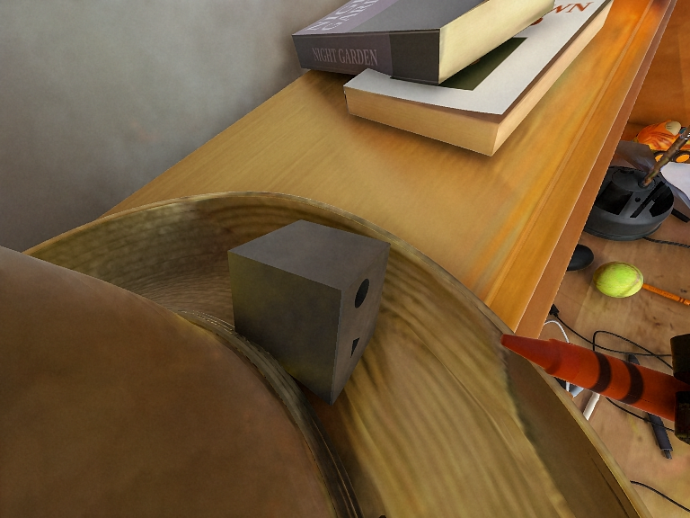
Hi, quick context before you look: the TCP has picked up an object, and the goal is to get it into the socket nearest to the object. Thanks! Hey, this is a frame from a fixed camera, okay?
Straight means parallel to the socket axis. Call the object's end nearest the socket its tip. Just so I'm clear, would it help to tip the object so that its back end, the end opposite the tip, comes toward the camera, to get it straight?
No
